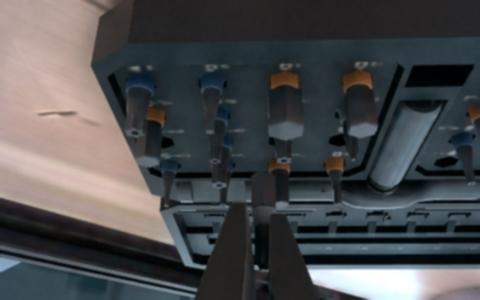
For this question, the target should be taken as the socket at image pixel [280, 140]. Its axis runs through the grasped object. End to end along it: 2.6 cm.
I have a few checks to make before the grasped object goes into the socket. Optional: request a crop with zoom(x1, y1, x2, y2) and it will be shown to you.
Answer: zoom(160, 70, 390, 300)
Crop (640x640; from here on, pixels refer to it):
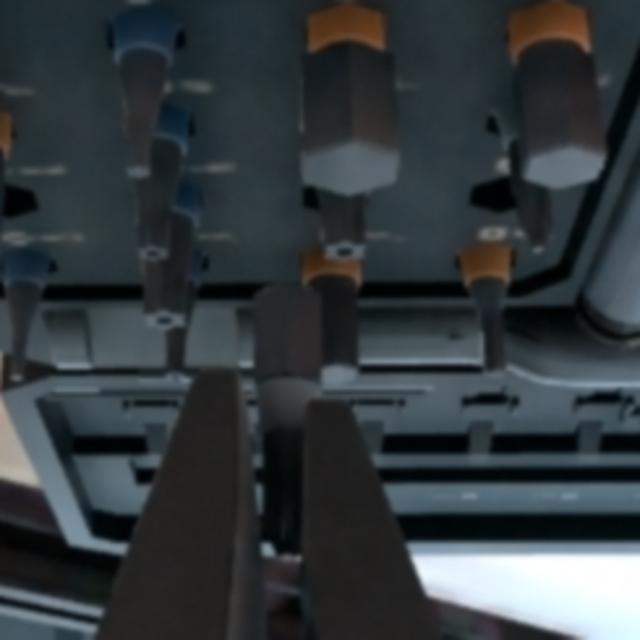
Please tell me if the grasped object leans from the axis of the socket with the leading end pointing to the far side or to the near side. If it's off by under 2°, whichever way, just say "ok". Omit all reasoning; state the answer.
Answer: ok
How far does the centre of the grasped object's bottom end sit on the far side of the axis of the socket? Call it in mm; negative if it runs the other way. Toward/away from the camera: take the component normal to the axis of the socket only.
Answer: -9.1
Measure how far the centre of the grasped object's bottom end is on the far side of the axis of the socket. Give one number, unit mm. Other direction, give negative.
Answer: -9.1
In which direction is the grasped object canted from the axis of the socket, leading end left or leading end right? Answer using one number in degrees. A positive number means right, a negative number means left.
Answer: 0.9
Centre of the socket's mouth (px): (334, 196)
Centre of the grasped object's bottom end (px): (288, 295)
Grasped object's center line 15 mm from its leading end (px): (287, 443)
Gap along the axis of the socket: 16.0 mm
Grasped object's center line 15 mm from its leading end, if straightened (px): (290, 443)
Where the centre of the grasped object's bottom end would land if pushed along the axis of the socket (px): (286, 154)
